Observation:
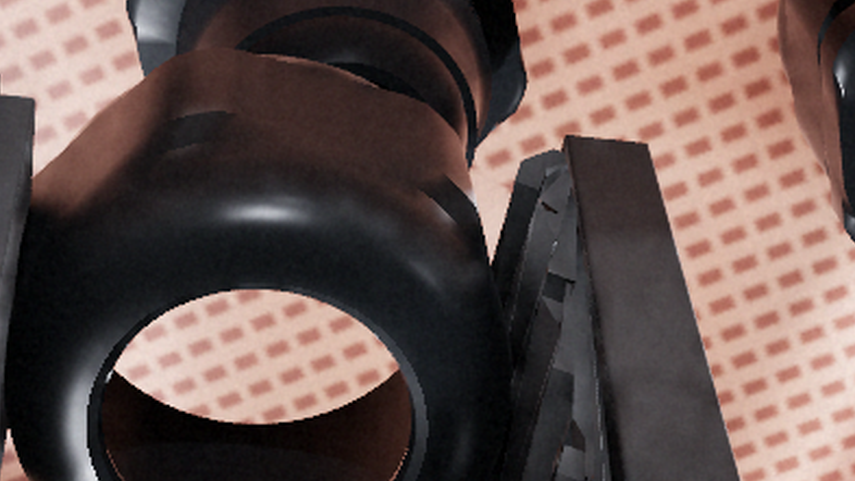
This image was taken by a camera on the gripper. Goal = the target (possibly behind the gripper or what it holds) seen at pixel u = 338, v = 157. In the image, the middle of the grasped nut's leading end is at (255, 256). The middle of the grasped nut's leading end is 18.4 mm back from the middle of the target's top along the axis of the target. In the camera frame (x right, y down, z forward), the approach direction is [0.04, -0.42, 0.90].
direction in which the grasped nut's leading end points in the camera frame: [0.04, -0.39, 0.92]
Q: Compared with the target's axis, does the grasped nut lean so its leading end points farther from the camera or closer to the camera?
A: farther
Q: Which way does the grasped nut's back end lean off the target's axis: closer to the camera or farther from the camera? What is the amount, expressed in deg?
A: closer, 2°
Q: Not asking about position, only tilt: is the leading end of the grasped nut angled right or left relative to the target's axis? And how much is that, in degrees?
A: 0°
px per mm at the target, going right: 10.6
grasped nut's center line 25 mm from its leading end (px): (256, 420)
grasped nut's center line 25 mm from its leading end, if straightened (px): (256, 430)
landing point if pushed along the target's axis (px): (254, 157)
